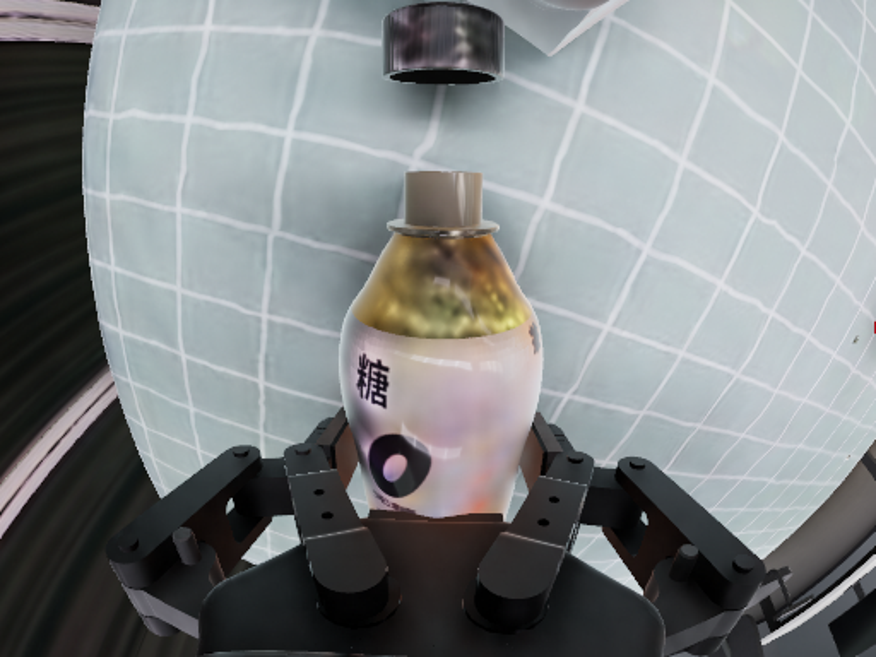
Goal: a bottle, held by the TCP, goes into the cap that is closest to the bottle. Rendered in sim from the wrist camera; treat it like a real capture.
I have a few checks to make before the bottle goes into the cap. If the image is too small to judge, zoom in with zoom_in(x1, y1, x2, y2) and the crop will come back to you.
zoom_in(220, 0, 710, 490)
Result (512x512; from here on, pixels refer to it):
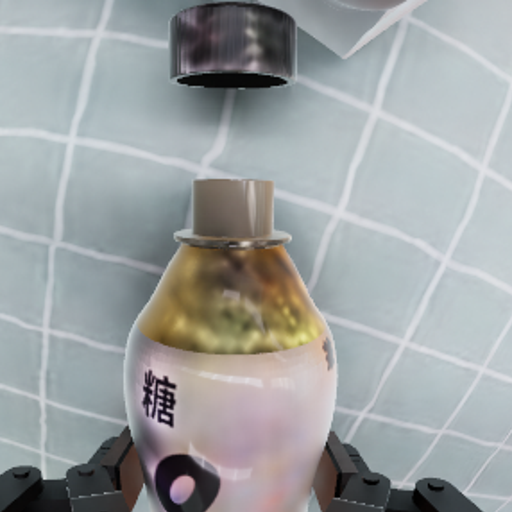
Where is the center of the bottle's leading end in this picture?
(233, 179)
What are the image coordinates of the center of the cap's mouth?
(232, 80)
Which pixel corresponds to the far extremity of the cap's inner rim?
(232, 87)
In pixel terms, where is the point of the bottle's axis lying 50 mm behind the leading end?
(231, 351)
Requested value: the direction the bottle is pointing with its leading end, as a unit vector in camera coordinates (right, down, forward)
[0.00, -0.92, -0.39]
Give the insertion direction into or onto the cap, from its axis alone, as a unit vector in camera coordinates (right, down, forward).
[0.00, -0.87, -0.49]
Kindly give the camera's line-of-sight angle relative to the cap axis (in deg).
81 degrees
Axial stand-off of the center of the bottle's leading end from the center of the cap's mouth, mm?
26.6 mm
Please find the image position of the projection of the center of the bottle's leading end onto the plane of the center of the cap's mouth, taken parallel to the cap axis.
(233, 82)
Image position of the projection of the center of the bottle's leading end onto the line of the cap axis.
(231, 180)
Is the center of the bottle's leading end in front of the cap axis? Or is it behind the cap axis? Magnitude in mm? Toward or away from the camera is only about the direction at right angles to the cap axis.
Hard to tell from this view: somewhere between 8.0 mm in front and 6.0 mm behind. I'd look again from closer, or from another side.
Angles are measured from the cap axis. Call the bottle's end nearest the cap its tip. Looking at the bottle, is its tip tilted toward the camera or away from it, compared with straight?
away
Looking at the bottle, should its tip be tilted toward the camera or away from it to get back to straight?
toward
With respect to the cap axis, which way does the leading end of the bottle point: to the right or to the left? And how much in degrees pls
0 degrees
